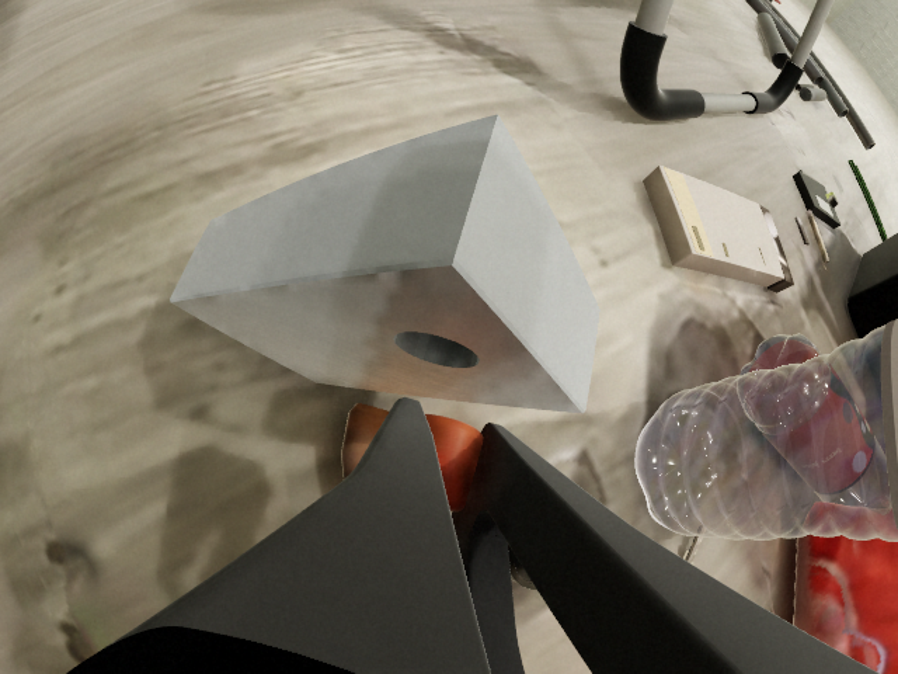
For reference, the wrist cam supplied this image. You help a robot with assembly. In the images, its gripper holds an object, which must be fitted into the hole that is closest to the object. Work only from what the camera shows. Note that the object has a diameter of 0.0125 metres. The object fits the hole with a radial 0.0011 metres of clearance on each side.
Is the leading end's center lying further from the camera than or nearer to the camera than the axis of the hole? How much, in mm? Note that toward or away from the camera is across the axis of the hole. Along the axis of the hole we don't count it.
further, 1.9 mm

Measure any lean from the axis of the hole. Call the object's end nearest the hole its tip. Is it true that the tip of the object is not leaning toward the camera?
Yes

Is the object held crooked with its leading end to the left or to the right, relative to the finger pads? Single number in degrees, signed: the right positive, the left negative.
1.9
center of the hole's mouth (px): (436, 351)
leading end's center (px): (447, 425)
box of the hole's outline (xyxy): [393, 331, 479, 368]
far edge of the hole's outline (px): (434, 363)
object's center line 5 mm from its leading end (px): (439, 454)
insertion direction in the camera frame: [0.25, -0.90, 0.35]
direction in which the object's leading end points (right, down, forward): [0.25, -0.87, 0.42]
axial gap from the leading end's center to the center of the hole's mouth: 11.2 mm
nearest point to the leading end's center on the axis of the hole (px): (417, 415)
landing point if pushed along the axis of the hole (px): (464, 362)
